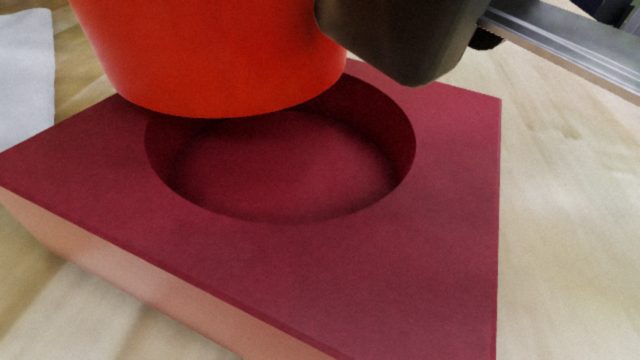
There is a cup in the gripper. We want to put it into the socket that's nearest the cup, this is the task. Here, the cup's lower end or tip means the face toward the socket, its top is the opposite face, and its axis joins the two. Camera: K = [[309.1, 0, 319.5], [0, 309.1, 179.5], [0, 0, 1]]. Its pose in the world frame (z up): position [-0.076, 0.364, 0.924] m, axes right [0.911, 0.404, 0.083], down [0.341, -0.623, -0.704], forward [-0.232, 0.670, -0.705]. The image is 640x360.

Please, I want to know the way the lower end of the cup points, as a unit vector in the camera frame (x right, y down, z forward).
[-0.03, 0.73, 0.68]

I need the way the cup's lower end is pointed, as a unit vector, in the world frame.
[0.06, -0.01, -1.00]

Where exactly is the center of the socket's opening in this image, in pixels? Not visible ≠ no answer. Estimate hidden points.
(286, 119)

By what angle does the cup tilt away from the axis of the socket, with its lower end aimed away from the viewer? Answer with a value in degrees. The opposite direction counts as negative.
-3

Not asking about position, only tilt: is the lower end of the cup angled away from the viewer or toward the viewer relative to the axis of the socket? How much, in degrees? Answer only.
3 degrees toward

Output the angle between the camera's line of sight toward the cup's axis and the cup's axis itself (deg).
68

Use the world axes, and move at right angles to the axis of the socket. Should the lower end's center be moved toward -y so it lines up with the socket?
yes

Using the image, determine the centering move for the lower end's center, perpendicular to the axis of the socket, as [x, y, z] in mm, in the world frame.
[25.9, -13.4, 0.0]

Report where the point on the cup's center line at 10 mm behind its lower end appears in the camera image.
(229, 28)

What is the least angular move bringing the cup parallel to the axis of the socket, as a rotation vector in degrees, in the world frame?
[1, 4, 0]

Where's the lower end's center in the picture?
(235, 62)

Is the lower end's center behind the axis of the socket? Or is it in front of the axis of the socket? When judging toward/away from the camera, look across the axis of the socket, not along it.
behind

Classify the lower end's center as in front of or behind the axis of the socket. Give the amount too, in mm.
25.5 mm behind

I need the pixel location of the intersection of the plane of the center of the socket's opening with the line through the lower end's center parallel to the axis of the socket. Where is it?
(236, 76)

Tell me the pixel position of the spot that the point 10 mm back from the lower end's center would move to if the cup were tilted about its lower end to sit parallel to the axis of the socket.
(231, 29)

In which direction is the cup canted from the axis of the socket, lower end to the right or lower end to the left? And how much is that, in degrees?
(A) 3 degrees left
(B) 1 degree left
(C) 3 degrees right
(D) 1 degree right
C

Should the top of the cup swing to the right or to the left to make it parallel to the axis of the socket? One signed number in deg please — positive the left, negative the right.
-3

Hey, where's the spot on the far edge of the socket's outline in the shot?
(277, 62)
